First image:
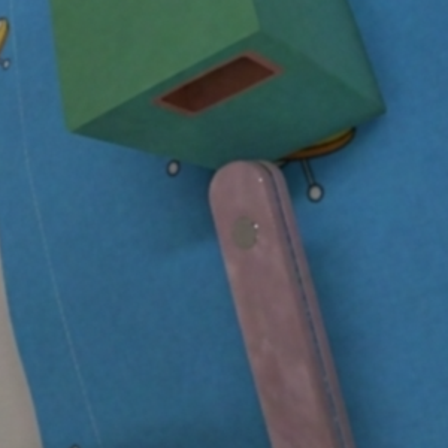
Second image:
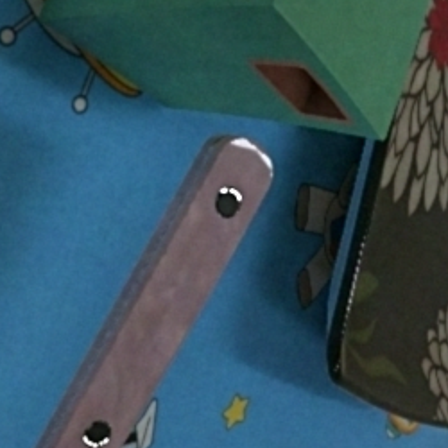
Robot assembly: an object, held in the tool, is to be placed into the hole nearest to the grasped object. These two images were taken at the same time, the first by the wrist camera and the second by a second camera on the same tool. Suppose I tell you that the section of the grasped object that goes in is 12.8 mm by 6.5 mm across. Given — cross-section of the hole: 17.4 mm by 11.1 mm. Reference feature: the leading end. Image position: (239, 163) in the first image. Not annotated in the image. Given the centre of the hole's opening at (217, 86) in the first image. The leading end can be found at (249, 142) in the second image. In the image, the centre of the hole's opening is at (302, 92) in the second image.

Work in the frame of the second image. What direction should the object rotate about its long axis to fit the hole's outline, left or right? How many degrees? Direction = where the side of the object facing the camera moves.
right, 13°
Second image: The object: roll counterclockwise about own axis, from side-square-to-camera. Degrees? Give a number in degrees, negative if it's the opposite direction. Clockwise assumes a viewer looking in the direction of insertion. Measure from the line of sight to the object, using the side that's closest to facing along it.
-34
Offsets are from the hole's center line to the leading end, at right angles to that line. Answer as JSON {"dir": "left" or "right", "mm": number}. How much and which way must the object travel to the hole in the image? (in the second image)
{"dir": "right", "mm": 5}
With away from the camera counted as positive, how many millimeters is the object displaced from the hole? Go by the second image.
1 mm
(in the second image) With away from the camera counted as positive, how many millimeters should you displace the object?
-1 mm
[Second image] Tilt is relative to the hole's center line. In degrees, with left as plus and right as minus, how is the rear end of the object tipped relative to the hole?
+6°
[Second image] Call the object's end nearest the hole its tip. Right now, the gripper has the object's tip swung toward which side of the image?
Right
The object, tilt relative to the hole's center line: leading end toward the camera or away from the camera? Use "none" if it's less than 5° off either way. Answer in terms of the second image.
none
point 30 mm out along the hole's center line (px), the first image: (261, 259)
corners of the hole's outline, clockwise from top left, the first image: (157, 99), (243, 54), (277, 73), (195, 113)
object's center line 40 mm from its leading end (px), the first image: (299, 394)
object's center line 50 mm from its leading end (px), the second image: (111, 390)
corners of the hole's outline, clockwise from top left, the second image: (251, 63), (305, 67), (349, 121), (300, 113)
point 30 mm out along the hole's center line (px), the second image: (241, 244)
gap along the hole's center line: 1.2 cm
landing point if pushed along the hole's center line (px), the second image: (272, 83)
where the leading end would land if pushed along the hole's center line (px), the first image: (223, 98)
